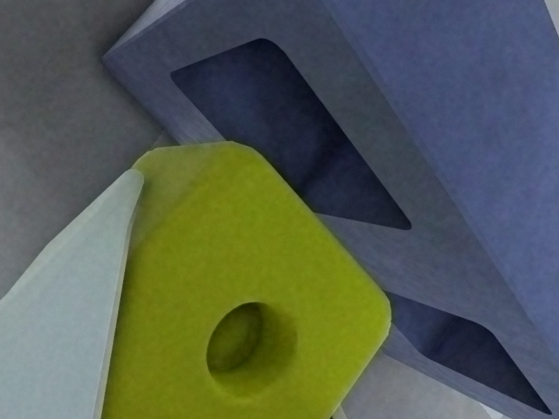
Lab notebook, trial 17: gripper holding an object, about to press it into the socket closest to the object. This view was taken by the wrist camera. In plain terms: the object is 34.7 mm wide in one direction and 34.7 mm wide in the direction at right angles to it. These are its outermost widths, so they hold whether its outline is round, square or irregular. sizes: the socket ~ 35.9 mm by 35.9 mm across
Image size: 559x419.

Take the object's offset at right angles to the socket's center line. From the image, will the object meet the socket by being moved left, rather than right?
Yes
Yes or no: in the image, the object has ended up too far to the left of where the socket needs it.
No
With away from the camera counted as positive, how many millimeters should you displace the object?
4.2 mm
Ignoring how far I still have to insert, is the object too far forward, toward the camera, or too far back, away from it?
It's too far forward.
